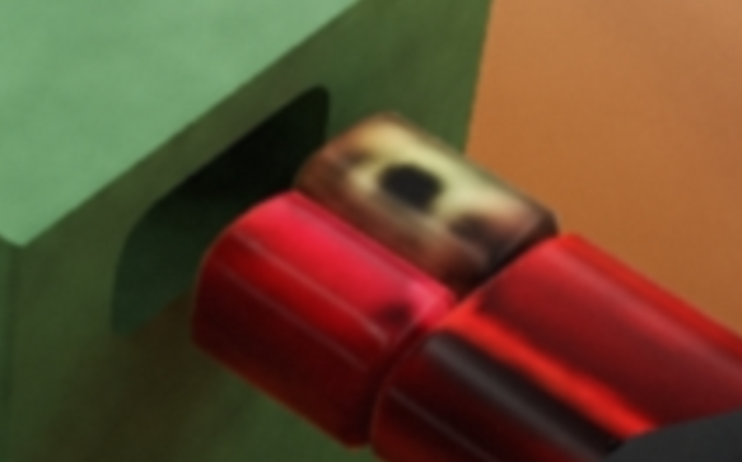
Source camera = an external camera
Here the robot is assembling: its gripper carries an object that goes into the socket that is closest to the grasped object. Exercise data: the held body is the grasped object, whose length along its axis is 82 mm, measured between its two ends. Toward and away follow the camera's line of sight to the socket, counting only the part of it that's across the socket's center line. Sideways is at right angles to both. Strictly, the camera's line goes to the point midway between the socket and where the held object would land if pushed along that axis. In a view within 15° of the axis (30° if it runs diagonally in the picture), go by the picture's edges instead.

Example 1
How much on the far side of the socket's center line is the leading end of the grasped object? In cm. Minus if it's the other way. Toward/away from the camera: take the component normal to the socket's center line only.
0.35
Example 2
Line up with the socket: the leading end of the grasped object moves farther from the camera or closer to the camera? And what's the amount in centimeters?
0.35 cm closer
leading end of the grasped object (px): [280, 213]
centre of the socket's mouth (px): [223, 206]
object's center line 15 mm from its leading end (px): [456, 324]
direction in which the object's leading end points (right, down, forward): [-0.81, -0.44, 0.39]
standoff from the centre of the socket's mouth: 0.22 cm
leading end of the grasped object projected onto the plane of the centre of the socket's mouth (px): [255, 197]
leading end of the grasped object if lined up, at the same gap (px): [249, 222]
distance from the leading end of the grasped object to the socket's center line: 0.38 cm
